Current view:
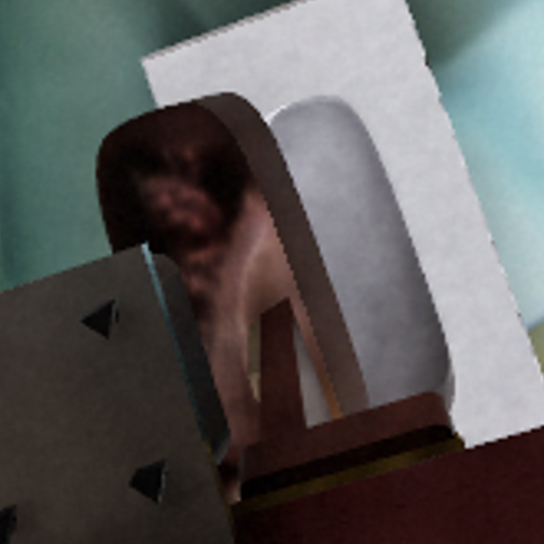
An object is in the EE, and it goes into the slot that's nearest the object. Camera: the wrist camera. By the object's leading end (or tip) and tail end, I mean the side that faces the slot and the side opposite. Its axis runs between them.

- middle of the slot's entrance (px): (354, 265)
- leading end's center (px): (260, 287)
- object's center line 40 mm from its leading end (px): (224, 344)
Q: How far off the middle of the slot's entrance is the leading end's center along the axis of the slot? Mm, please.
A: Hard to tell from nearly end-on: roughly 27 to 53 mm. A look from the side would help.
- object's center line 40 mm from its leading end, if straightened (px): (231, 337)
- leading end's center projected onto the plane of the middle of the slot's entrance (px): (278, 255)
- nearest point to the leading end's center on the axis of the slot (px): (349, 298)
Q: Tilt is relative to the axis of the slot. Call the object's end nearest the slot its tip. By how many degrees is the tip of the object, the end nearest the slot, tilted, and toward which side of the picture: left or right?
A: 2° to the right
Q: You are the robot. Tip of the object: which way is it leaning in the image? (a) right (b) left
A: a
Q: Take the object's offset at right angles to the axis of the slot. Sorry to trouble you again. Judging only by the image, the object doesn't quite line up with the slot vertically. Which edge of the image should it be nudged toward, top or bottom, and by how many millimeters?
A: Bottom, 1.9 mm
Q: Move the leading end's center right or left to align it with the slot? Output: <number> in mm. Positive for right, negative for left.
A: 17.9
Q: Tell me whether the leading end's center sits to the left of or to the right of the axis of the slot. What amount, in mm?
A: left, 17.9 mm
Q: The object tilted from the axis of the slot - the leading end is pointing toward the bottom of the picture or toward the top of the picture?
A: up
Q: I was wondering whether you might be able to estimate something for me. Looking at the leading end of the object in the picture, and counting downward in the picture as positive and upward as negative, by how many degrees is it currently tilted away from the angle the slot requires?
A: -2°
